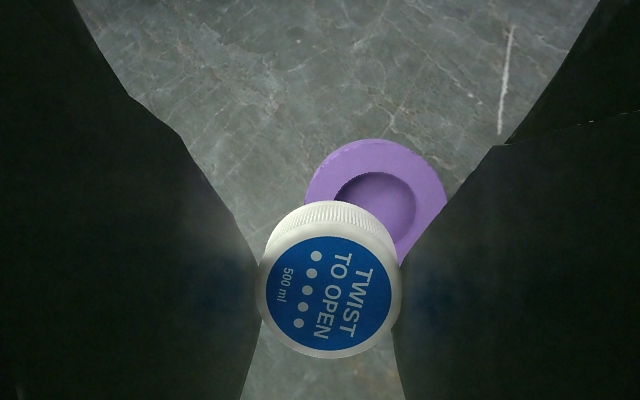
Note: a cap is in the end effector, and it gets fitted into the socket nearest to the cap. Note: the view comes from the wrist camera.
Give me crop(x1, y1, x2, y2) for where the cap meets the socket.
crop(160, 60, 490, 390)
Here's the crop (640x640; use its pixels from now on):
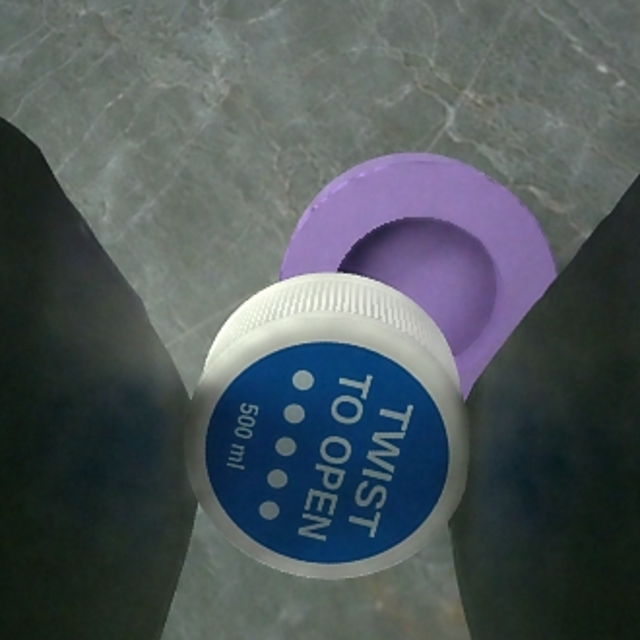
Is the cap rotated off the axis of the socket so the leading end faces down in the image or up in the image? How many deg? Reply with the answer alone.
up, 2°
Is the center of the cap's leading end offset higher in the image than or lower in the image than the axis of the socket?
higher
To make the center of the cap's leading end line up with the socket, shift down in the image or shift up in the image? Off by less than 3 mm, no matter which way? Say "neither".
down
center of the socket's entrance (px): x=417, y=302
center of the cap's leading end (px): x=330, y=395
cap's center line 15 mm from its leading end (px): x=326, y=454
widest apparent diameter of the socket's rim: 174 px
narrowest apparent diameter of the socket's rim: 166 px
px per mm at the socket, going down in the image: 5.1
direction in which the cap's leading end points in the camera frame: [0.05, -0.25, 0.97]
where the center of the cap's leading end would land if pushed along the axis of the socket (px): x=339, y=281
